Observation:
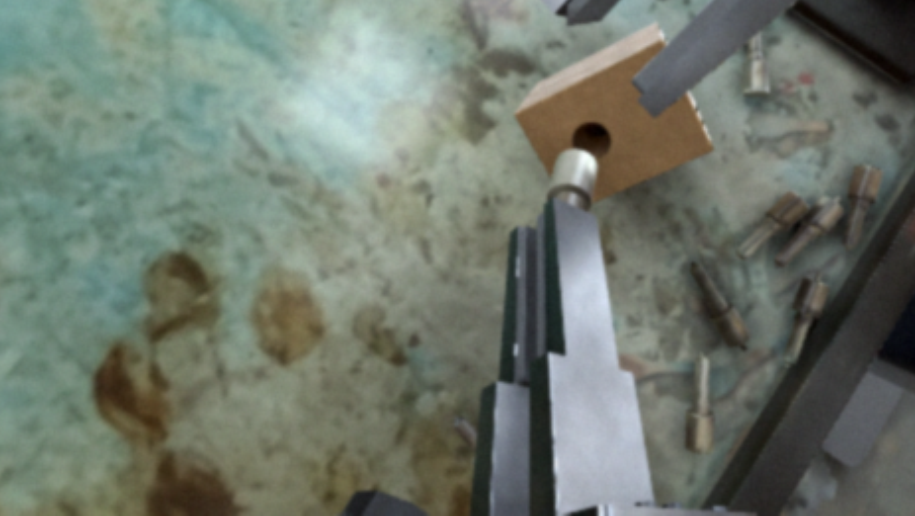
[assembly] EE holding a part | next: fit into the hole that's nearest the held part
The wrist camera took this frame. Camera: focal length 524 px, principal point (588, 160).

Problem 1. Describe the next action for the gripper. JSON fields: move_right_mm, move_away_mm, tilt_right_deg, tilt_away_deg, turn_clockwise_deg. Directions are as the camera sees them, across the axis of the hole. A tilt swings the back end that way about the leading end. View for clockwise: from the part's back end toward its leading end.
{"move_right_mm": 2.9, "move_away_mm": -0.2, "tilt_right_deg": -2, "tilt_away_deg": -18, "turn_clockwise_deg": 0}
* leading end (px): (576, 164)
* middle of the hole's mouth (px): (591, 141)
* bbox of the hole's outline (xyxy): [572, 122, 611, 159]
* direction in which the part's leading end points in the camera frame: [0.12, -0.63, 0.76]
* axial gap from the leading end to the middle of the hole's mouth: 25.2 mm
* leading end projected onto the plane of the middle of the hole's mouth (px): (583, 139)
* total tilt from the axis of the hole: 18°
